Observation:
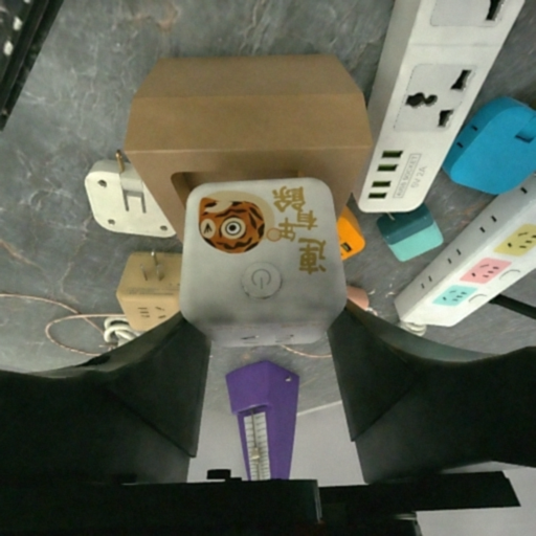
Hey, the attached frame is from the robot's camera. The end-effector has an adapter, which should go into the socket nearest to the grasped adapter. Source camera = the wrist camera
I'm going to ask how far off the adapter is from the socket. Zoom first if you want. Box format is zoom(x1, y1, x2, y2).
zoom(140, 30, 460, 350)
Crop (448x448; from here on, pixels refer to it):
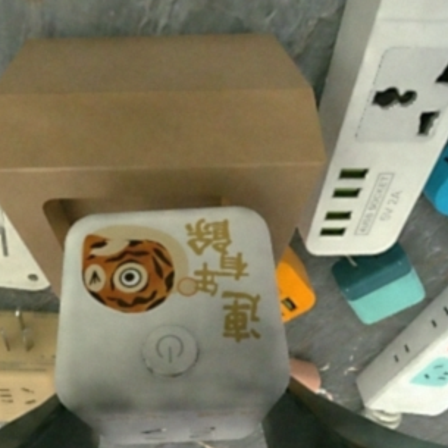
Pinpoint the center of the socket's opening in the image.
(143, 249)
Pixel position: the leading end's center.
(170, 259)
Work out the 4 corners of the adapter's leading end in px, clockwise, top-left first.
(79, 210), (251, 201), (233, 293), (114, 300)
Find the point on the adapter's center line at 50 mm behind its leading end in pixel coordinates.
(175, 403)
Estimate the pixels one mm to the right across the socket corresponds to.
2.6
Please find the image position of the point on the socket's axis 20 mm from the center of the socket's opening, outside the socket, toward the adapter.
(143, 296)
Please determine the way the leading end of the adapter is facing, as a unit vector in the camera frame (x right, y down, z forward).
[-0.04, -0.92, 0.39]
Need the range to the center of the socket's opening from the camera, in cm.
16.3 cm
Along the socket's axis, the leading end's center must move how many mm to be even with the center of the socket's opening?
13.5 mm
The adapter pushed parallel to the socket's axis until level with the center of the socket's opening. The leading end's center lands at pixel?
(169, 226)
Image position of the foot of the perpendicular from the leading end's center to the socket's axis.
(143, 280)
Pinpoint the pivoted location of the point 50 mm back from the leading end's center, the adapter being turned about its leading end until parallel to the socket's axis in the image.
(174, 405)
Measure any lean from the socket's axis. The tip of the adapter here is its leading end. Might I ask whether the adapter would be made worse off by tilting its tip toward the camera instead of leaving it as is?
No
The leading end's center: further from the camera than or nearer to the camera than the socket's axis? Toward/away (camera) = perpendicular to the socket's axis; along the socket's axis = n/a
nearer
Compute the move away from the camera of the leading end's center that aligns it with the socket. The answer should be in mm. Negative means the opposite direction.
15.3
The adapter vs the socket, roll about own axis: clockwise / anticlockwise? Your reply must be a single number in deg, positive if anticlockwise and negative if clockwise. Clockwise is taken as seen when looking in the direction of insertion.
1.8
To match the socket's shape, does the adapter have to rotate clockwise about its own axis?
yes
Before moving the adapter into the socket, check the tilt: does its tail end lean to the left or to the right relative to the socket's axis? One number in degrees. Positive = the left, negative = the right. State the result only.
-0.5
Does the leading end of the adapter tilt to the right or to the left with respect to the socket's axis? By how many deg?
left, 0.5°
